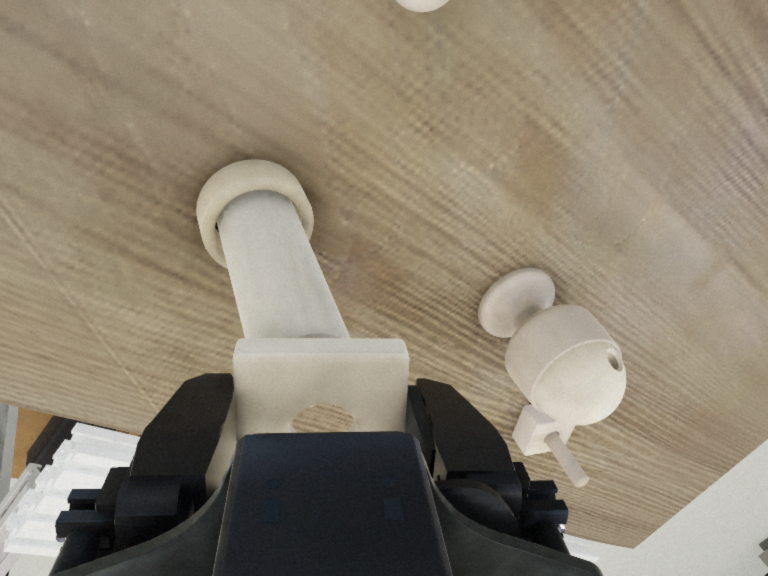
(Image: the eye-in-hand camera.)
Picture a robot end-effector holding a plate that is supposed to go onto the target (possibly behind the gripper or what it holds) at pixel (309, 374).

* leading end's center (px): (321, 412)
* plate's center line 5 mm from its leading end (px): (321, 423)
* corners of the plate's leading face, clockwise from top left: (236, 336), (405, 335), (396, 479), (242, 484)
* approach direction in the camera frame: [-0.34, -0.59, 0.73]
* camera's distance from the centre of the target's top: 18.4 cm
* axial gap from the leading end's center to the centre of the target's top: 13 mm
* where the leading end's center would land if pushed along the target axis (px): (309, 379)
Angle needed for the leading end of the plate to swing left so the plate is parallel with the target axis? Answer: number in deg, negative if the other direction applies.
9.9
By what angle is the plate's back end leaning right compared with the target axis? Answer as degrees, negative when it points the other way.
-9.9
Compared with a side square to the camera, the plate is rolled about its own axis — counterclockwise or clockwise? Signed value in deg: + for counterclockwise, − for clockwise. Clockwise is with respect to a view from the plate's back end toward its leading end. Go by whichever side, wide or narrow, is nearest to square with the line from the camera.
-1.6
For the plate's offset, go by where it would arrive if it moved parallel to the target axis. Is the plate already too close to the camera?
No
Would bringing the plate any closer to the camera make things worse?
No
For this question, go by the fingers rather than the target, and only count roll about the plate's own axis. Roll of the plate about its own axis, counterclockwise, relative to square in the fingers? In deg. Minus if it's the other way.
0.9
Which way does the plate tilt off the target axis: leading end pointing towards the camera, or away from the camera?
away
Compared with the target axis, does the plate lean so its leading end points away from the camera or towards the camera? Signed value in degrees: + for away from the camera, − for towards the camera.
19.1
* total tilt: 21.4 degrees
